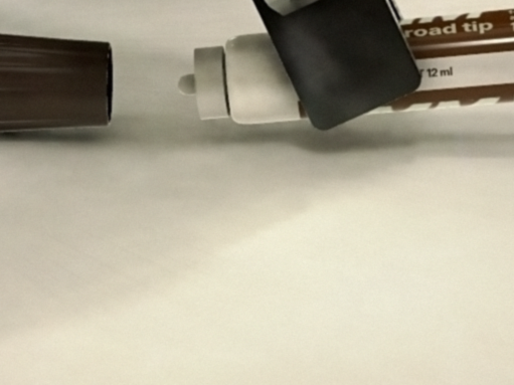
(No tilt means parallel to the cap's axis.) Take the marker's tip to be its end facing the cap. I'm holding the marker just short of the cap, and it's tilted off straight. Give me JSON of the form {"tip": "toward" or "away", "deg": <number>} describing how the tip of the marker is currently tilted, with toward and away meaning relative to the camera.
{"tip": "away", "deg": 3.2}
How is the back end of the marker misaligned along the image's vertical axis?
Tilted up
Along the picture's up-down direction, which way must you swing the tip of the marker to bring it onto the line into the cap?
Upward
